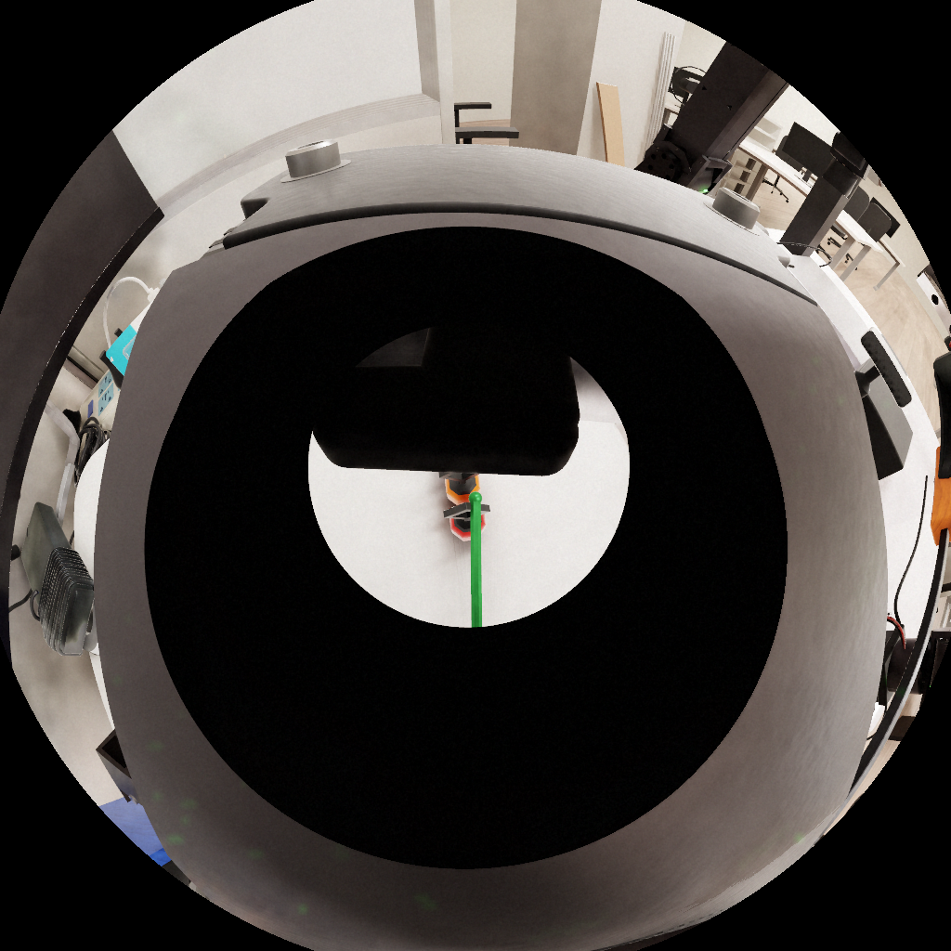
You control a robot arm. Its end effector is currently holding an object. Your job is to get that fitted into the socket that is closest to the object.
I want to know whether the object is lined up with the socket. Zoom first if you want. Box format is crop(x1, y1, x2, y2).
crop(390, 430, 530, 570)
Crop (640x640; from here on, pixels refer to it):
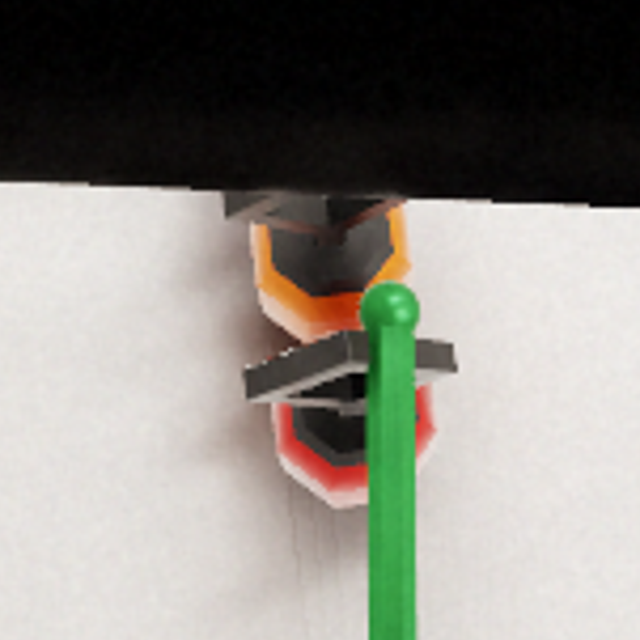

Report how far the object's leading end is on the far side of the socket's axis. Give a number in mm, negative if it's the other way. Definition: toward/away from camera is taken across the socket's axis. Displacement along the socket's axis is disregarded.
-6.7

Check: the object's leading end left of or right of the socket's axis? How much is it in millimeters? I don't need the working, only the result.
right, 4.5 mm

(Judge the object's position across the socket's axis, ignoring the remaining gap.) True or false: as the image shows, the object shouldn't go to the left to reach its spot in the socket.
False

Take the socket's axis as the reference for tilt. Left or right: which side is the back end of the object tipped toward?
Left

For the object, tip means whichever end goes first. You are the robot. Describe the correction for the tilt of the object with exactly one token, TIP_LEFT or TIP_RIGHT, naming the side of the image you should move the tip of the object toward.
TIP_LEFT
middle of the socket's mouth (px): (326, 205)
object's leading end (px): (389, 281)
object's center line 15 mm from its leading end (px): (391, 453)
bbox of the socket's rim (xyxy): [262, 183, 391, 226]
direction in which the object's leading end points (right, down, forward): [-0.01, -0.95, 0.32]
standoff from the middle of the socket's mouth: 10.0 mm
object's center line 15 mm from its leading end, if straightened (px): (415, 451)
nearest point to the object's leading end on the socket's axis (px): (341, 309)
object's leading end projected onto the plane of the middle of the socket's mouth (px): (373, 173)
